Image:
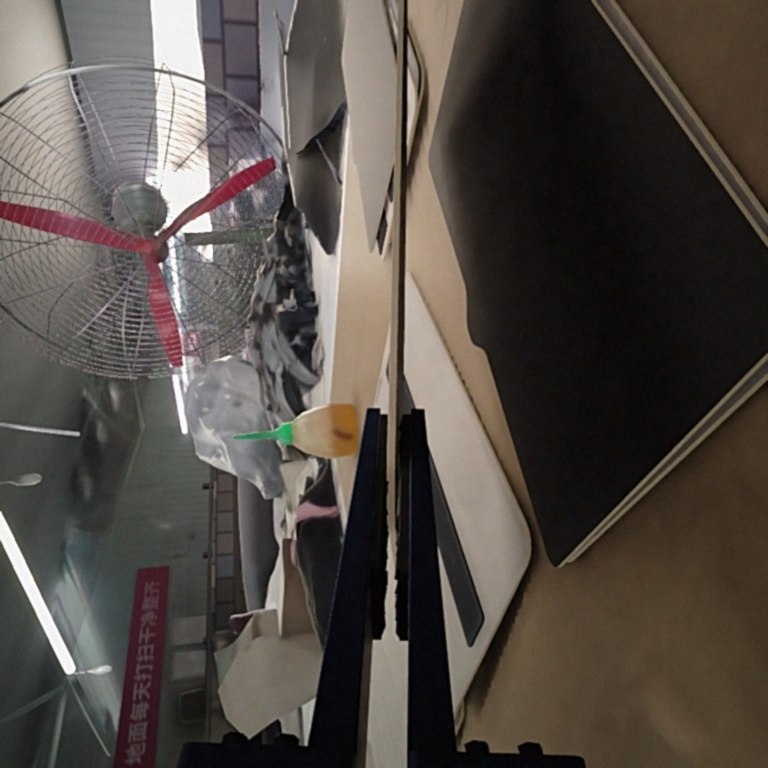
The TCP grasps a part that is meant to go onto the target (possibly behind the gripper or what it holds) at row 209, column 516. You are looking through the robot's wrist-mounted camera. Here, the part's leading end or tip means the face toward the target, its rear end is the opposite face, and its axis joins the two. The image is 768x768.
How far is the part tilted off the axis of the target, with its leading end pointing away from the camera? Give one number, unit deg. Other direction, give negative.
-14.5
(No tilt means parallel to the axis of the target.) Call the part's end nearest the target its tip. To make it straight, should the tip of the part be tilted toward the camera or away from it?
The tip should be tilted 14.5° away from the camera.
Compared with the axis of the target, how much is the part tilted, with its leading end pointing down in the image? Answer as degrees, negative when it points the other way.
-1.2
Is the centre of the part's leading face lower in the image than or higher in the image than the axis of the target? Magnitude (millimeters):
11.1 mm lower
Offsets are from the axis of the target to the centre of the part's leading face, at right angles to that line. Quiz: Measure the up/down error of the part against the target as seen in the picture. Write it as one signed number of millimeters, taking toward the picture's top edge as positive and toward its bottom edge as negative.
-11.1 mm
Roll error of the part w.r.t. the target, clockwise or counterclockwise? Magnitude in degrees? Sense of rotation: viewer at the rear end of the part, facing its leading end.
13.3° clockwise
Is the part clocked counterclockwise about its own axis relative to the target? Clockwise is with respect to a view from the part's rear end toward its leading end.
no
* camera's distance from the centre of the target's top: 30.6 cm
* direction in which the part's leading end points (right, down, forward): [1.00, 0.01, -0.04]
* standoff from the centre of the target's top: 52.6 mm
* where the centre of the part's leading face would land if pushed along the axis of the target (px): [516, 234]
